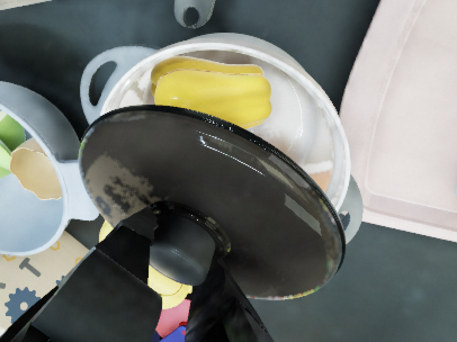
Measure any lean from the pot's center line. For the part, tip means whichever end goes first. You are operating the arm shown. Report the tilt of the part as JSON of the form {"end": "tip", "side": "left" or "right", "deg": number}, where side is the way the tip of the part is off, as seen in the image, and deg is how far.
{"end": "tip", "side": "right", "deg": 6}
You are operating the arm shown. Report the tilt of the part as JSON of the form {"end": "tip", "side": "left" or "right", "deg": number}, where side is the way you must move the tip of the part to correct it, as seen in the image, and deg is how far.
{"end": "tip", "side": "left", "deg": 6}
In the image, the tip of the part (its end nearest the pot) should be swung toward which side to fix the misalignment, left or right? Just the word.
left
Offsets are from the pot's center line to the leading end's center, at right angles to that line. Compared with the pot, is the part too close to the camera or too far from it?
Too far
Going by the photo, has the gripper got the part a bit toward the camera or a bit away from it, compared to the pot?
A bit away from the camera, 8.6 mm.
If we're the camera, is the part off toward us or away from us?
away from us
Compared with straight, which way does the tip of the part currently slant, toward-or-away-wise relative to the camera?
Toward the camera
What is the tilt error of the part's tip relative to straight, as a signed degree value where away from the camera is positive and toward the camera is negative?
-20°
